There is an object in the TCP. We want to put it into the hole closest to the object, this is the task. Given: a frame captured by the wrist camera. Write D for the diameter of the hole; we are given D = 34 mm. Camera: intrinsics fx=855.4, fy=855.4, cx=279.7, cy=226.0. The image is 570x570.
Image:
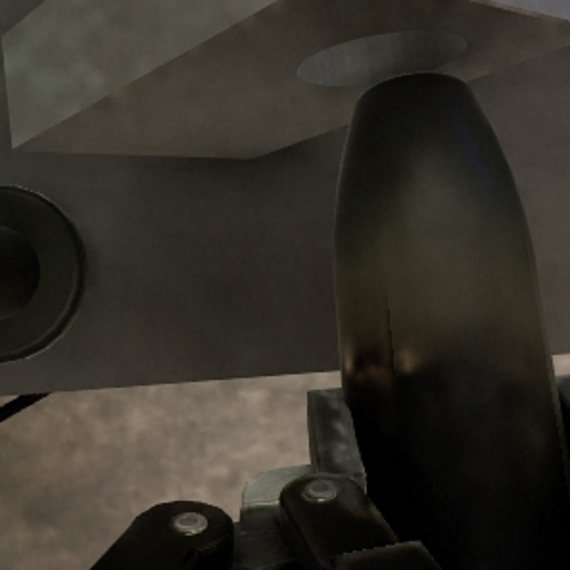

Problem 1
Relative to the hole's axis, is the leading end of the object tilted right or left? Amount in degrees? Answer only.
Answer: 2° right
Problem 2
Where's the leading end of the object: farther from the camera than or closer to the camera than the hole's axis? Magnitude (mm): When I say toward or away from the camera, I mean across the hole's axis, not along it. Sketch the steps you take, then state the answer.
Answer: Leading end at (412, 98), hole at (381, 60)
Gap along the axis ≈ 6.4 mm
Pushed straight in, it lands at (408, 69)
Its miss has a component of 12.6 px farther from the camera
Scale that way ≈ 1.32 px/mm
Offset = 12.6 / 1.32 = 9.5 mm
=> 9.5 mm farther
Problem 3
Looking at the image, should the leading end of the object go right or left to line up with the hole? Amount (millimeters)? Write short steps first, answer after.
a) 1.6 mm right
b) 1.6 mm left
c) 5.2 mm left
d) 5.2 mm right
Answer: Leading end at (412, 98), hole at (381, 60)
Gap along the axis ≈ 6.4 mm
Pushed straight in, it lands at (408, 69)
Its miss has a component of 25.5 px right
Scale that way ≈ 4.92 px/mm
Offset = 25.5 / 4.92 = 5.2 mm
=> c
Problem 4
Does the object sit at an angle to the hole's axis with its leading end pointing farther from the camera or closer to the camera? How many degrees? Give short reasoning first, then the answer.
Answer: If it were straight, the object would be seen about 77° from end-on
It's seen about 62° from end-on
Its rear end leans 77 - 62 = 15° closer to the camera, so its leading end points farther from the camera
=> 15° farther
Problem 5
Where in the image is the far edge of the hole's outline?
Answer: (385, 82)
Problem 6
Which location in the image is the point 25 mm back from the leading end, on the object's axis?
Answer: (425, 209)
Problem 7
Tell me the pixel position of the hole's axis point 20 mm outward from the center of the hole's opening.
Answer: (395, 158)
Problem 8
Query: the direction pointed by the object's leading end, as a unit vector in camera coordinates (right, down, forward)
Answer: [-0.05, -0.94, 0.34]
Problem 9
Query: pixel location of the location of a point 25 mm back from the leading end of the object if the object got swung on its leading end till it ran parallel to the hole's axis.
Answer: (429, 215)
